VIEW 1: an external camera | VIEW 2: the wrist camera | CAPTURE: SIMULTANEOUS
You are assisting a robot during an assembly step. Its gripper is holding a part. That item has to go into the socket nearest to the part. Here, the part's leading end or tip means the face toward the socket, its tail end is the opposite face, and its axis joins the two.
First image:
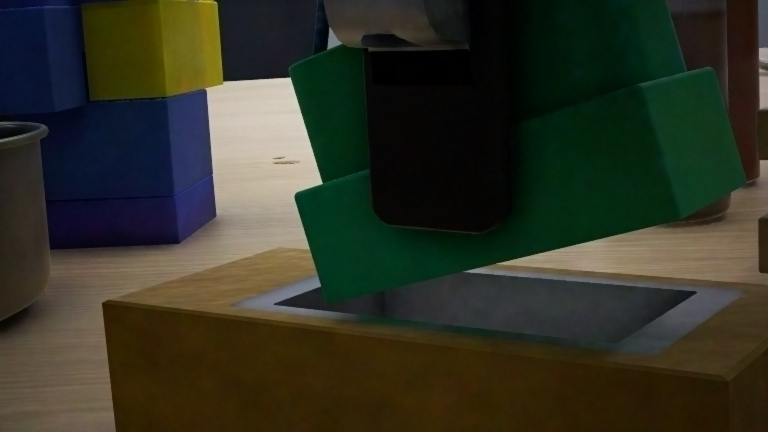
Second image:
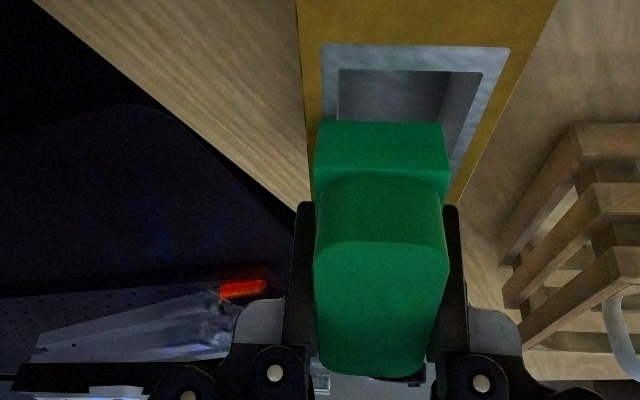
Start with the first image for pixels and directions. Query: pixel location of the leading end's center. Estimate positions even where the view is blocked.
(530, 245)
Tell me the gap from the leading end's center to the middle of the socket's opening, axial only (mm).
10.9 mm
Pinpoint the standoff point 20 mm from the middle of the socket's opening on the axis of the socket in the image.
(473, 182)
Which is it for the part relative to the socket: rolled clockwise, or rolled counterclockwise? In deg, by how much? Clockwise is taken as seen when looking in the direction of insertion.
Counterclockwise, 1°
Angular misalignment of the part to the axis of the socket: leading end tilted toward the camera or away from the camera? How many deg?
Toward, 7°
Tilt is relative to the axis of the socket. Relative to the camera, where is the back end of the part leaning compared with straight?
Away from the camera
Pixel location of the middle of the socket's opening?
(479, 298)
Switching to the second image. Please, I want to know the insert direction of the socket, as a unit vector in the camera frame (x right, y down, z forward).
[0.06, -0.87, 0.49]
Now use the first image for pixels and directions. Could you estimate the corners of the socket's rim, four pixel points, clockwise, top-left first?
(271, 304), (379, 265), (699, 291), (617, 344)
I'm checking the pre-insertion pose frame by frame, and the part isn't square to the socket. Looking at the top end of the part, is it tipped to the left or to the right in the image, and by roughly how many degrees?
To the left, about 14°
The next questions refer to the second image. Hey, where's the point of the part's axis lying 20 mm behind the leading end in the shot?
(373, 260)
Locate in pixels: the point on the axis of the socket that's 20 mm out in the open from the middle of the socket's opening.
(394, 215)
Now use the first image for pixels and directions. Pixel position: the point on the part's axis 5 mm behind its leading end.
(521, 215)
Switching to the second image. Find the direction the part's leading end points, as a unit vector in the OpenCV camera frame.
[0.08, -0.71, 0.70]
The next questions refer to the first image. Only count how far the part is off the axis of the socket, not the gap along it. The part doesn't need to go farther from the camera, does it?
Yes, it does.
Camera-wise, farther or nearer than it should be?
Nearer
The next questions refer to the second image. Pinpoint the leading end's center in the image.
(373, 207)
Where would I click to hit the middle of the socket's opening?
(393, 154)
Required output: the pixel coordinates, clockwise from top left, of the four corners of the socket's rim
(336, 68), (484, 72), (430, 209), (335, 205)
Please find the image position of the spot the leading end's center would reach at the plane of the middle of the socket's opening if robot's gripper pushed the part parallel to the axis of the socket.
(373, 177)
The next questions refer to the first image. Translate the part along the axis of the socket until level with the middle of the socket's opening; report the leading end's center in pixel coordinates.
(533, 311)
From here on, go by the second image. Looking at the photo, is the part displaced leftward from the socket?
Yes
